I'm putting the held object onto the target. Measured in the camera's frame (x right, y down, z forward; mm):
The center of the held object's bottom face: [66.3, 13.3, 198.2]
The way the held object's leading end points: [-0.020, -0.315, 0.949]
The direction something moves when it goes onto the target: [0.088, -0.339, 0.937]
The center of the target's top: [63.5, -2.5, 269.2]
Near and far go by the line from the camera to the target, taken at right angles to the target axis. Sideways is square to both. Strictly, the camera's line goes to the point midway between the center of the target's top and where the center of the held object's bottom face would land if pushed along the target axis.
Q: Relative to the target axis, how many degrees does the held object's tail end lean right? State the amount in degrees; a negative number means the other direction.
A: 6
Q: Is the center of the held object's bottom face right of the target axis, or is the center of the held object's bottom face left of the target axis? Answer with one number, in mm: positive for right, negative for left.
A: 12.5
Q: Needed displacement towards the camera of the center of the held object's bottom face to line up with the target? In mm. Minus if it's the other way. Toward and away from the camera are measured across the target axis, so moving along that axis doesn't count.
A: -3.9
